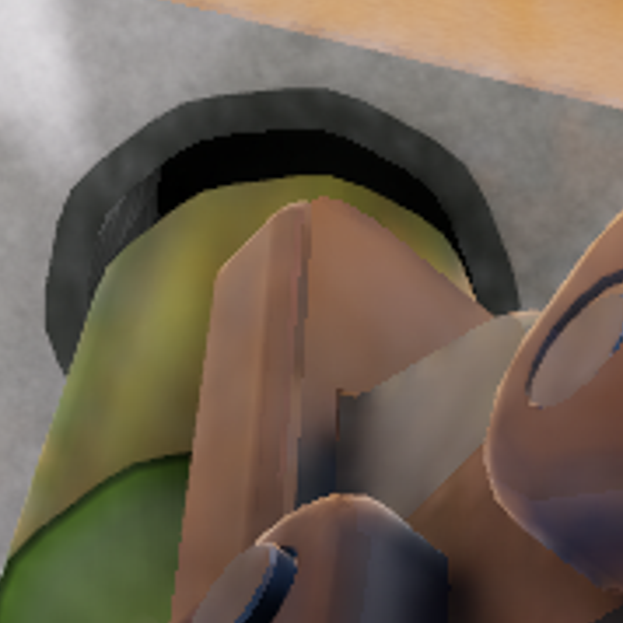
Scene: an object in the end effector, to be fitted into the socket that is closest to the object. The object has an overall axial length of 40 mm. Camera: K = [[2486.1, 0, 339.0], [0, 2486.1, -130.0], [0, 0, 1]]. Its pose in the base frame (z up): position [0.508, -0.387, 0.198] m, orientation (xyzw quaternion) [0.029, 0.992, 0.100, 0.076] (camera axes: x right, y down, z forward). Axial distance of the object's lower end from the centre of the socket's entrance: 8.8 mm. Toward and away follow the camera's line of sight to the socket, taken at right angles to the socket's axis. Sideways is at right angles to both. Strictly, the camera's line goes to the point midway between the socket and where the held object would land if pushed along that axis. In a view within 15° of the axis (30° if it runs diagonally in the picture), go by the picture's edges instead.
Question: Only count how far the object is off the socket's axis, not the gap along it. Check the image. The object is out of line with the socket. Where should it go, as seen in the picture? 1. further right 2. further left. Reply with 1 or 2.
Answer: 2
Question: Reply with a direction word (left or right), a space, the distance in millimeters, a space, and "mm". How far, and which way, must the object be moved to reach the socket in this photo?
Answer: left 1.8 mm
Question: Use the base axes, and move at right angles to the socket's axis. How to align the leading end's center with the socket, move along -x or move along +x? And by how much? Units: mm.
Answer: 1.9 mm +x
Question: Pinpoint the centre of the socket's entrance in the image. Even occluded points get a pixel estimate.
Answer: [282, 315]
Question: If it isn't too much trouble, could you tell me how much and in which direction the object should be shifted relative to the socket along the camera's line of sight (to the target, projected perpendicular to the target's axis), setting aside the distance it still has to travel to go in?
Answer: 0.7 mm away from the camera
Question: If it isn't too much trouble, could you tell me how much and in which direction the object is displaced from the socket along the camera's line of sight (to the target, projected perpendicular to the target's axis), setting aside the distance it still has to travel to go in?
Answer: 0.7 mm toward the camera
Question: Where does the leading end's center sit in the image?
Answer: [289, 366]
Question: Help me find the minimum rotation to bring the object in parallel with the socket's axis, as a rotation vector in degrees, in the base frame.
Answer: [1, 6, 0]
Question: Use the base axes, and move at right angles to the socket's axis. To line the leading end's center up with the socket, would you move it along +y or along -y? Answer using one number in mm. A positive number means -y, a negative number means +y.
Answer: 0.1
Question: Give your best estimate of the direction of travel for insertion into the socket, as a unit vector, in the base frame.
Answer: [0.00, 0.00, -1.00]
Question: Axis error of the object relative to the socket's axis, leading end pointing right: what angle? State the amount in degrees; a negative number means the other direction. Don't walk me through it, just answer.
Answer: -6
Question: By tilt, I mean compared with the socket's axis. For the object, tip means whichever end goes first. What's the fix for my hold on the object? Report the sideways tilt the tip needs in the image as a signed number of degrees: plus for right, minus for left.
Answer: 6°
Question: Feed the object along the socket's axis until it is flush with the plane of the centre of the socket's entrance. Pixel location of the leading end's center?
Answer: [309, 316]
